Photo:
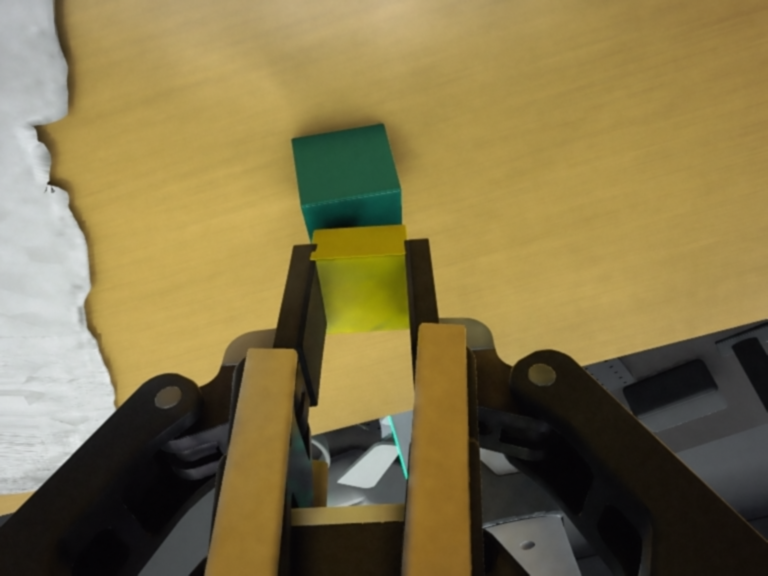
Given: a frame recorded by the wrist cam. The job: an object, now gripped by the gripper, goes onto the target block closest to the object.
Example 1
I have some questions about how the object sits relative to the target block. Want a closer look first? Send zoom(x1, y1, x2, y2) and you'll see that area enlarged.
zoom(250, 160, 450, 360)
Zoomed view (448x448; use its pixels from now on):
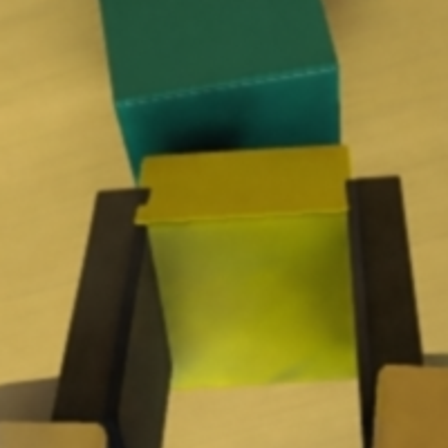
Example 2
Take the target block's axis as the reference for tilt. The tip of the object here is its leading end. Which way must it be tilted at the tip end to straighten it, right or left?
left
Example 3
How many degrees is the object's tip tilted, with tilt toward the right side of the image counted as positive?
7°
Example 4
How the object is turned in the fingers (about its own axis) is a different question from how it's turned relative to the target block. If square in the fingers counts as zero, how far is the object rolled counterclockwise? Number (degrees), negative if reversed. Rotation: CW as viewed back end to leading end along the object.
-1
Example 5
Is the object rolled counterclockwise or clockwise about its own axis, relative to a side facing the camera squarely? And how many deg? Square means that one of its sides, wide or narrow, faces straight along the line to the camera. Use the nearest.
Counterclockwise, 5°
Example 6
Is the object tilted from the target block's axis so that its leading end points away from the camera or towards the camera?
Away
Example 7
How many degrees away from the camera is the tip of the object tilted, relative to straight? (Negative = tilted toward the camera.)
23°
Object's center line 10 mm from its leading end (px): (253, 281)
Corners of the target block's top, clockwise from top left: (111, 104), (341, 64), (343, 188), (144, 224)
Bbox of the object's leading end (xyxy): [142, 142, 355, 318]
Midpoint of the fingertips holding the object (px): (252, 248)
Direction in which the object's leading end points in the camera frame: [-0.02, -0.61, 0.79]
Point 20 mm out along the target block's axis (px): (261, 273)
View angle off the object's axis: 35°
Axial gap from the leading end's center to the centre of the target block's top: 14.2 mm
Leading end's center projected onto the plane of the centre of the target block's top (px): (236, 148)
